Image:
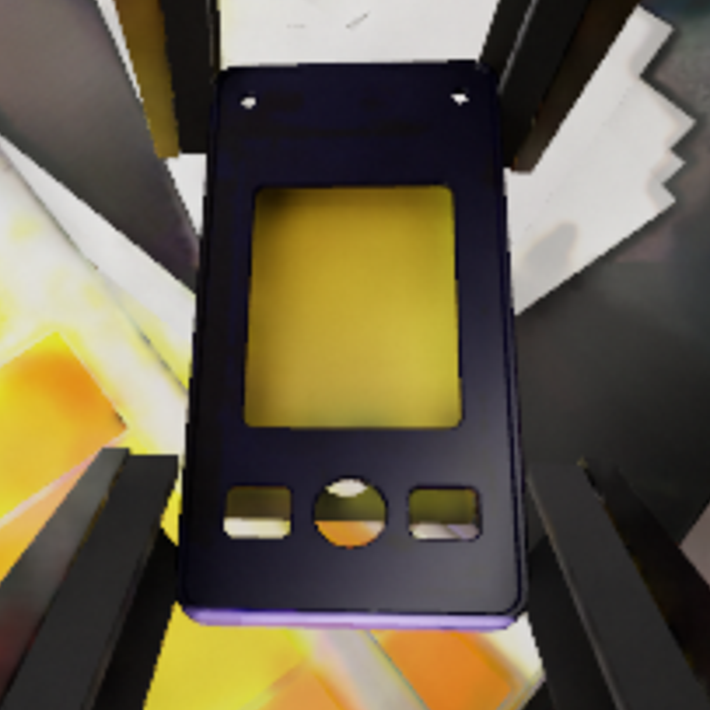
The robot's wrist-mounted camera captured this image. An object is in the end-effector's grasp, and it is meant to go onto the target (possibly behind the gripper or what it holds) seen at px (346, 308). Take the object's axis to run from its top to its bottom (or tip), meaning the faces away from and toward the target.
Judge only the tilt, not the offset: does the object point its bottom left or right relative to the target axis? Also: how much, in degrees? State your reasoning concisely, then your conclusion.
Bottom at x=351, y=325
10 mm back along its center line: x=352, y=296
If it were straight, that would be at x=357, y=301
The difference has a component of 5.9 px left
At about 6.21 px/mm, that's 5.9 / 6.21 = 1.0 mm
Its top leans asin(1.0 / 10) = 6° that way, so its bottom points right
Final answer: 6 degrees right

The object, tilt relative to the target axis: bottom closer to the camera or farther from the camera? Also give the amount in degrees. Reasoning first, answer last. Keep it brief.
If it were straight, the object would be seen about 23° from end-on
It's seen about 28° from end-on
Its top leans 28 - 23 = 5° farther from the camera, so its bottom points closer to the camera
Final answer: 5 degrees closer

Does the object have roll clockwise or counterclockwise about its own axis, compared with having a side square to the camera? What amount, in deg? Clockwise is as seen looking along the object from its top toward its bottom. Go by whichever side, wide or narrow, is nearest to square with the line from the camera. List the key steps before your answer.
Across its bottom, its midline runs from x=199, y=324 to x=507, y=325
Square to the camera, that would run from x=199, y=323 to x=508, y=326
So it's rolled about 1° counterclockwise
Final answer: 1 degree counterclockwise

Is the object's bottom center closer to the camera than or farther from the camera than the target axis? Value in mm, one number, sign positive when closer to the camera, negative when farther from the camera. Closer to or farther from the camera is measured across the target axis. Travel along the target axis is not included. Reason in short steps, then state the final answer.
Bottom at x=351, y=325, target at x=346, y=308
Gap along the axis ≈ 11.6 mm
Pushed straight on, it lands at x=346, y=349
Its miss has a component of 40.1 px closer to the camera
Scale that way ≈ 5.06 px/mm
Offset = 40.1 / 5.06 = 7.9 mm
Final answer: +7.9

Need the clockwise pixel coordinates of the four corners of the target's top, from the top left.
x=231, y=116, x=464, y=123, x=477, y=526, x=213, y=518

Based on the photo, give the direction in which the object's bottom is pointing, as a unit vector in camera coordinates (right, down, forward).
[0.07, 0.38, 0.92]

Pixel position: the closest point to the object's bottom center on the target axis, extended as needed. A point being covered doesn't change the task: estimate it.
x=352, y=281
